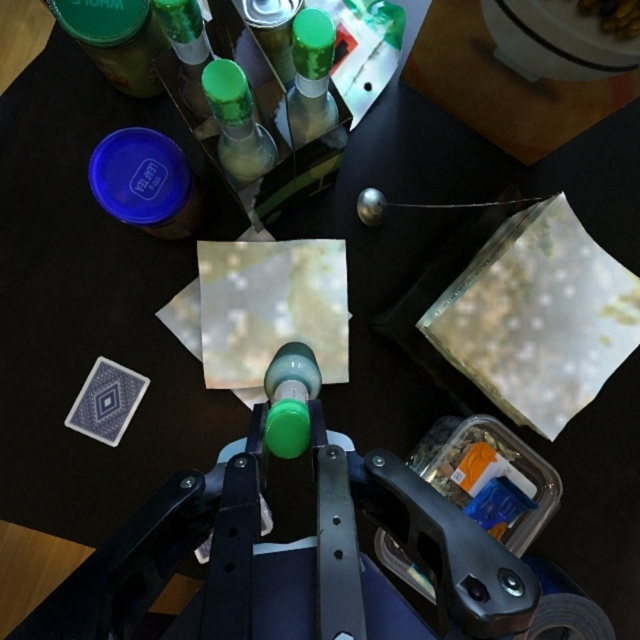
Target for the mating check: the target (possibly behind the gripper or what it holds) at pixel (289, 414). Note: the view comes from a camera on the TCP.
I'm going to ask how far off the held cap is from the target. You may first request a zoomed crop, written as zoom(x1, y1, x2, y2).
zoom(240, 370, 340, 470)
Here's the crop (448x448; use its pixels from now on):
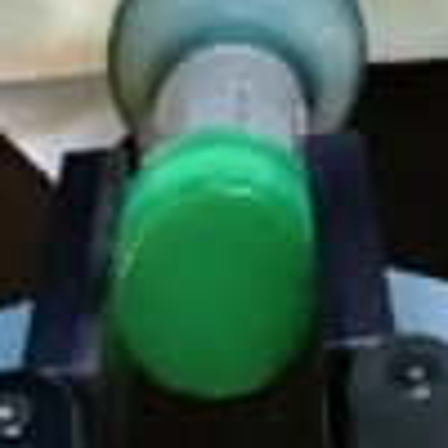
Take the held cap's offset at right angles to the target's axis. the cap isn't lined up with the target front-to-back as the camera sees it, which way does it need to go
forward, toward the camera
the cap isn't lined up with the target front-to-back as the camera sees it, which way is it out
back, away from the camera
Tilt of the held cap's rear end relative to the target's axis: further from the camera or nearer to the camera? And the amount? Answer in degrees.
0 deg
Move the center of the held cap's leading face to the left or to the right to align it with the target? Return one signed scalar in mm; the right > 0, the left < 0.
-0.2
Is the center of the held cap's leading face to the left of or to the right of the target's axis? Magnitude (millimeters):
0.2 mm right
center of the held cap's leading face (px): [221, 223]
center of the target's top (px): [222, 198]
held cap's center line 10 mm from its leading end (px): [218, 256]
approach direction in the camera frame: [-0.08, -0.03, 1.00]
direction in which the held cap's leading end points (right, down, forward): [-0.08, -0.03, 1.00]
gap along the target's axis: 2.0 mm
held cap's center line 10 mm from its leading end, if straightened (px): [218, 257]
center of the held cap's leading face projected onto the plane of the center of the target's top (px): [222, 216]
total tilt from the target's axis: 0 deg
